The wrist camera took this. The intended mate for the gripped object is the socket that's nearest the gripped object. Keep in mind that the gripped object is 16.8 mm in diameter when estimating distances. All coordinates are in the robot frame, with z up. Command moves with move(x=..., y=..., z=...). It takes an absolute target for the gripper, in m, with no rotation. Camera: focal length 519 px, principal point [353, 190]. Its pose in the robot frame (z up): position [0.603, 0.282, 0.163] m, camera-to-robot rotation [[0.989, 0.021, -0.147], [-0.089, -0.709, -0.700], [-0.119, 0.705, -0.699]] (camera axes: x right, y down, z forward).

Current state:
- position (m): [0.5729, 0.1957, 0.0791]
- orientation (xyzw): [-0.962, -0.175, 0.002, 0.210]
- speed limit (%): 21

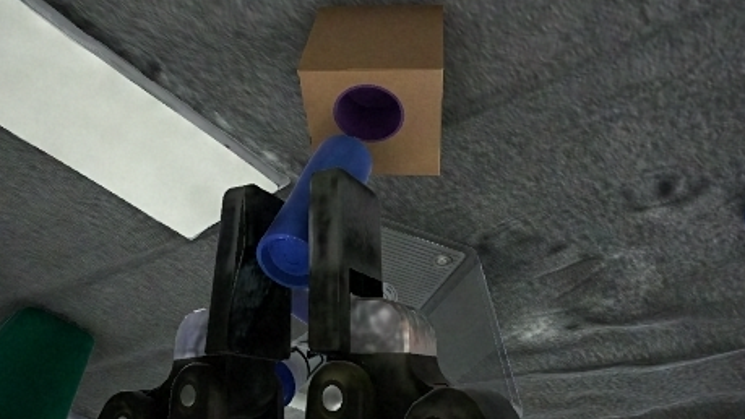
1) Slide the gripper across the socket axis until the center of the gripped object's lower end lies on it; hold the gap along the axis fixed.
move(x=0.5789, y=0.2014, z=0.0791)
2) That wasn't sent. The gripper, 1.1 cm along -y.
move(x=0.5729, y=0.1847, z=0.0791)
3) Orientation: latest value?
[-0.962, -0.175, 0.002, 0.210]
